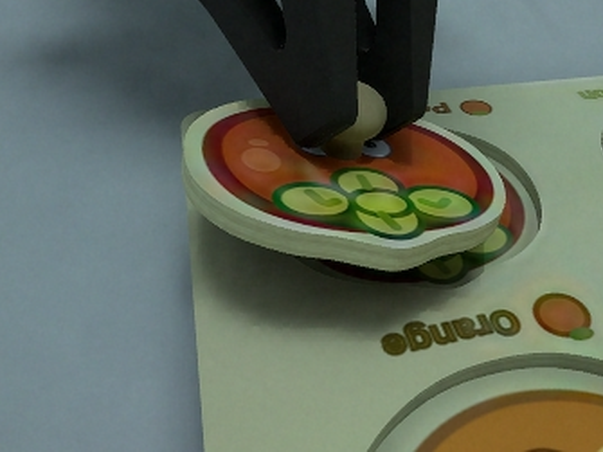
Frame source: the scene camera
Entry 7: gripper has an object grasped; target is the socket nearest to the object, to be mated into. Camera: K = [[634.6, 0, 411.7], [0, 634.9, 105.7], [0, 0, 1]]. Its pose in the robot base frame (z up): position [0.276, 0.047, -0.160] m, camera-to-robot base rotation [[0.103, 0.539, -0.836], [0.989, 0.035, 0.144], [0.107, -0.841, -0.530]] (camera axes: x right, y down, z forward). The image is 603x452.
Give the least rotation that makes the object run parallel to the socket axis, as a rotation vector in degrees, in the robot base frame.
[9, 9, 0]
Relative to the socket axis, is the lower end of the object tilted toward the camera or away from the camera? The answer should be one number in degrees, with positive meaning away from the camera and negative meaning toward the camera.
-10.3
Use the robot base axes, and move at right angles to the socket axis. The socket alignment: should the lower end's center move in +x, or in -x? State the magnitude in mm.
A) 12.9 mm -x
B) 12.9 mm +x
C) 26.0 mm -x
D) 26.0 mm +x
A
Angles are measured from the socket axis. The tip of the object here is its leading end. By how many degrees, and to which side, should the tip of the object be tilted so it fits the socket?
7.7° to the right
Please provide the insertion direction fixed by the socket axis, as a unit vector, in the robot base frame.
[0.00, 0.00, -1.00]
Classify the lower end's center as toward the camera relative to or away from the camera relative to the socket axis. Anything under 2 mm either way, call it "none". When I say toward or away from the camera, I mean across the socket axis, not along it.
Toward
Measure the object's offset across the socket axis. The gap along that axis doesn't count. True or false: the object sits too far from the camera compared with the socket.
False
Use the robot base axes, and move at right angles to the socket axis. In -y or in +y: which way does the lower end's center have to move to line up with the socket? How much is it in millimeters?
+y, 12.1 mm
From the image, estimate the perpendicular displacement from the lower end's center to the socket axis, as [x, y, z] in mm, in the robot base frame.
[-12.9, 12.1, 0.0]
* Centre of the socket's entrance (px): (406, 192)
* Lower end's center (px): (350, 177)
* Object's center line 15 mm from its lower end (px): (369, 96)
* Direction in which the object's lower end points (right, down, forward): [-0.24, 0.90, 0.36]
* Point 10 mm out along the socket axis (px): (411, 151)
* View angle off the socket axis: 50.3°
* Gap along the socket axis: 13.9 mm
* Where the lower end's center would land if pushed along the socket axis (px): (345, 238)
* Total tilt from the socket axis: 12.8°
